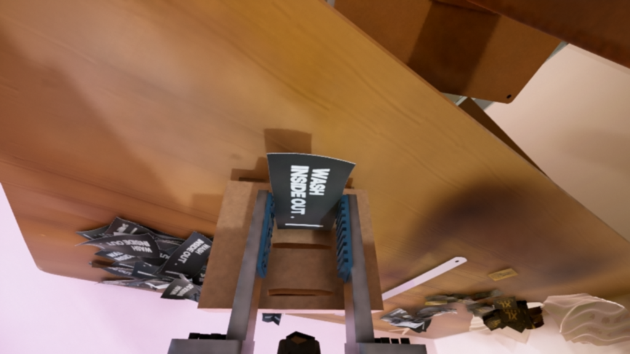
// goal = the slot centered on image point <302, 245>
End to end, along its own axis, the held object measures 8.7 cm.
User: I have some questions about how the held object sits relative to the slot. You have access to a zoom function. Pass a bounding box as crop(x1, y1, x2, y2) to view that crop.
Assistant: crop(240, 110, 390, 260)
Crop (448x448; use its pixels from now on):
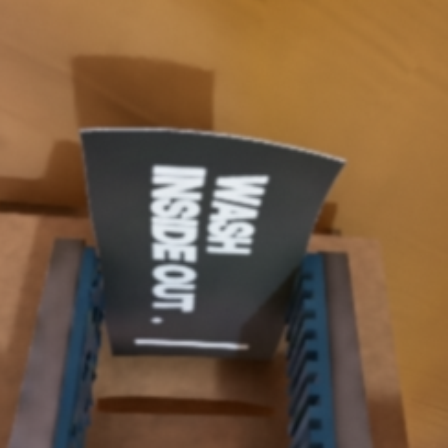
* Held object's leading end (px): (192, 357)

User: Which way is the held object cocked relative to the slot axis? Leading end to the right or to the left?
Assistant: Right

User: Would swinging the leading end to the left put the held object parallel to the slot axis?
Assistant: Yes
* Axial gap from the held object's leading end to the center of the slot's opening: 2 mm
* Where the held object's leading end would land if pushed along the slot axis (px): (191, 360)
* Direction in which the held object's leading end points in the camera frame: [-0.07, 0.56, 0.83]
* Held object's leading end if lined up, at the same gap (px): (188, 403)
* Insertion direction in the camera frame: [-0.13, 0.54, 0.83]
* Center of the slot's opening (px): (187, 405)

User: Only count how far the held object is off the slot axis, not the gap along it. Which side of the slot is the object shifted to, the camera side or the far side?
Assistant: The far side, 11 mm.

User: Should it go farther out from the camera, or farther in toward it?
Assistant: Farther in toward the camera, 11 mm.
